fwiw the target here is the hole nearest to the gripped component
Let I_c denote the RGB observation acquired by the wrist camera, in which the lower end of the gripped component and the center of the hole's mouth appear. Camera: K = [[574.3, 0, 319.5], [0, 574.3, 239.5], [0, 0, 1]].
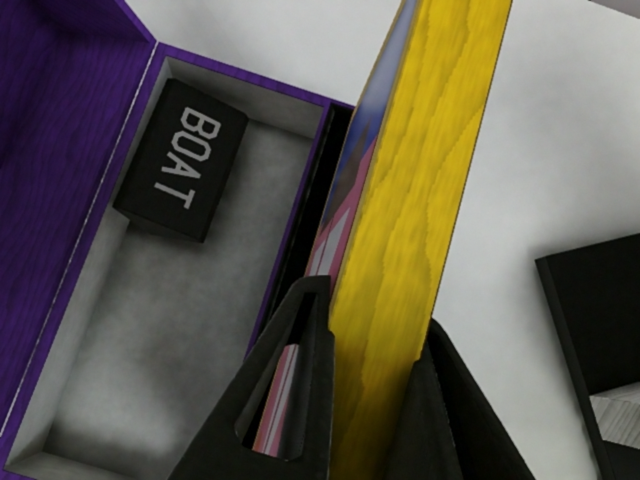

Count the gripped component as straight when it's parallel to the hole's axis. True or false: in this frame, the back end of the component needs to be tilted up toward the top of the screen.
True

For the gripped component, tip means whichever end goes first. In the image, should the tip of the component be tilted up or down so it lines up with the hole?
down

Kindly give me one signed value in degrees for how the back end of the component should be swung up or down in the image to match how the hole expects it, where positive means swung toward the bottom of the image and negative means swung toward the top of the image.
-3°

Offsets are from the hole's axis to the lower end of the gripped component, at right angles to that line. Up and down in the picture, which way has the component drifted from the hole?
Down

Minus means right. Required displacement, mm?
3.2 mm

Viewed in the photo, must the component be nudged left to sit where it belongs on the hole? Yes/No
Yes
